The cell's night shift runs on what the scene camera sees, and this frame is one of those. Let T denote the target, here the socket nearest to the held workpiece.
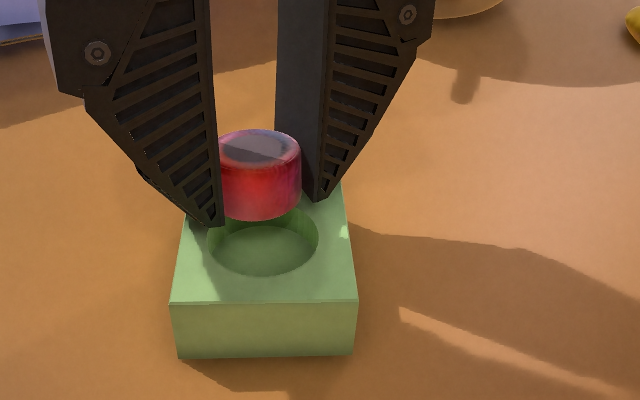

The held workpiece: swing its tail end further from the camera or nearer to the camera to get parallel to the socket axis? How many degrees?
Nearer, 6.5°
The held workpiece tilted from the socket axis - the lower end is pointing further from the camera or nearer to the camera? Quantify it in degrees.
Nearer, 6.5°
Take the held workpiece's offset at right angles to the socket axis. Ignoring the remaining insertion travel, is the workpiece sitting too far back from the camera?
Yes.
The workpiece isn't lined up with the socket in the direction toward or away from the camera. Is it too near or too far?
Too far
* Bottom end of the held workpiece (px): (255, 197)
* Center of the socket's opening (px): (263, 236)
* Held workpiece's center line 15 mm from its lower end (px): (252, 148)
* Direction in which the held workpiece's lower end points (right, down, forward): [-0.01, 0.84, 0.54]
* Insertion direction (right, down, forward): [-0.04, 0.78, 0.63]
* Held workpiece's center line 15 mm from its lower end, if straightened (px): (254, 151)
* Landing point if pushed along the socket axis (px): (255, 201)
